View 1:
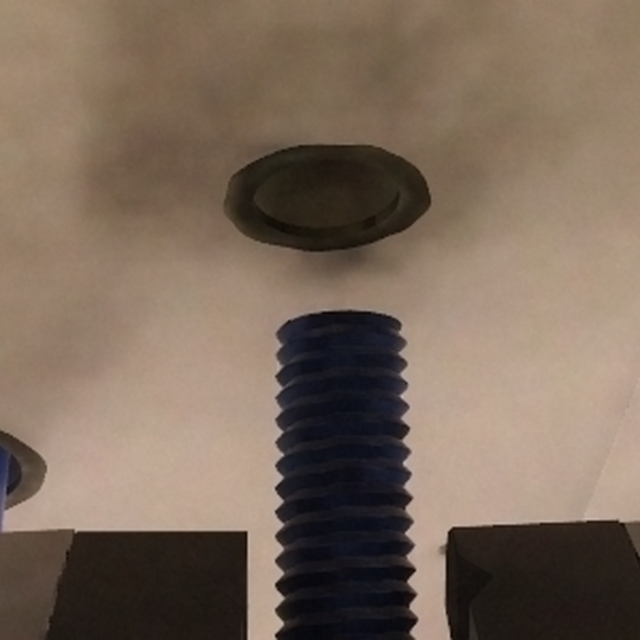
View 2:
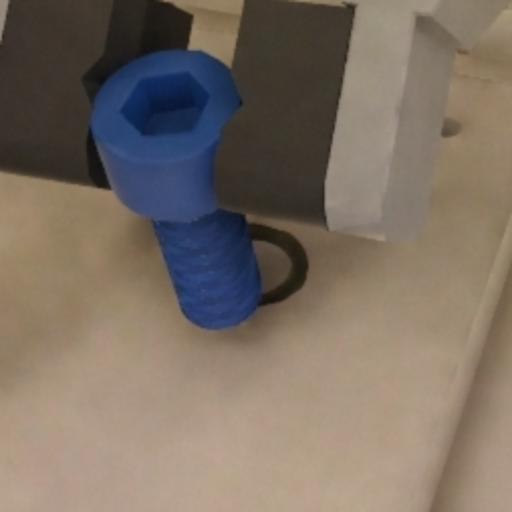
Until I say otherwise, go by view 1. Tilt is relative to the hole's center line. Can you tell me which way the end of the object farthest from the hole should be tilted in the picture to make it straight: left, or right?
Right

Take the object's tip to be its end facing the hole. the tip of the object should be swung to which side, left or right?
left

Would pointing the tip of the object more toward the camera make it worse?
Yes

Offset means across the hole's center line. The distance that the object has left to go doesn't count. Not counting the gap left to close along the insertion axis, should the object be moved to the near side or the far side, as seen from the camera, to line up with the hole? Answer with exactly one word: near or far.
near

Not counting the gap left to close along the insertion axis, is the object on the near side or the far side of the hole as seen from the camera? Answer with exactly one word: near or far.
far

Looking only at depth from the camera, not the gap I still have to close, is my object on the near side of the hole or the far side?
It's on the far side.
